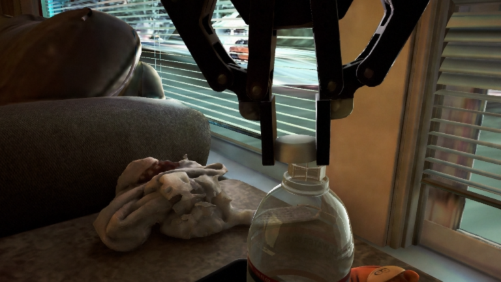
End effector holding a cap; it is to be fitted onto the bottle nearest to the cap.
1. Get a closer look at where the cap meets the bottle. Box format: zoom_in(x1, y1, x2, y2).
zoom_in(240, 90, 340, 190)
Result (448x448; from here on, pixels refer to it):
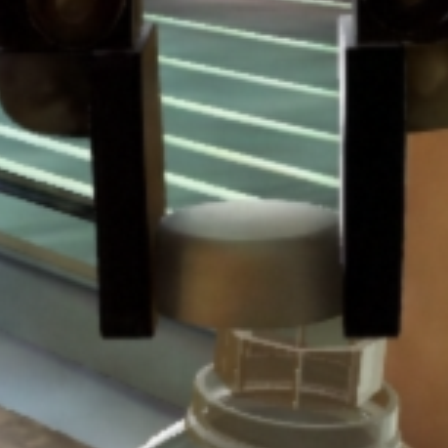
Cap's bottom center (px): (252, 300)
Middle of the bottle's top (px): (301, 323)
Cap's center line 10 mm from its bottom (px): (251, 226)
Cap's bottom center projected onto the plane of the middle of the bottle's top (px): (251, 312)
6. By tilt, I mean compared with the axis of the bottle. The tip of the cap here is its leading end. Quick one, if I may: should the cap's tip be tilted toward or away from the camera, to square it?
Away
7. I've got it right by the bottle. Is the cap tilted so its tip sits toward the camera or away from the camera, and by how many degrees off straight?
Tip toward the camera, 1.9°
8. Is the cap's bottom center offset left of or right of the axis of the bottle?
Left
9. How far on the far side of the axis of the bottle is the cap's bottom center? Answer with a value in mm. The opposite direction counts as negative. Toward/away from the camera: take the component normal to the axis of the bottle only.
3
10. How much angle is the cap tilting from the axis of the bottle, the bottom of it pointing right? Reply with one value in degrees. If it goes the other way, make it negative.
5.4
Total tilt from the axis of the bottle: 5.7°
